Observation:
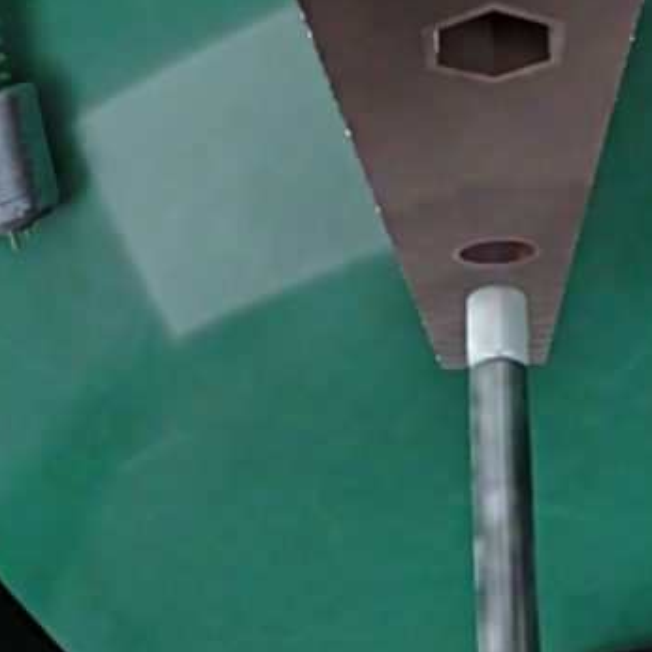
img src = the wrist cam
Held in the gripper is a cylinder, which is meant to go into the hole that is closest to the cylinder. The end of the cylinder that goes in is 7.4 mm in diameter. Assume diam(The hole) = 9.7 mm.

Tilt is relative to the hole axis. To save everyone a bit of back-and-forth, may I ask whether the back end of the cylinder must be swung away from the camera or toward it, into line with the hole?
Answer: Away
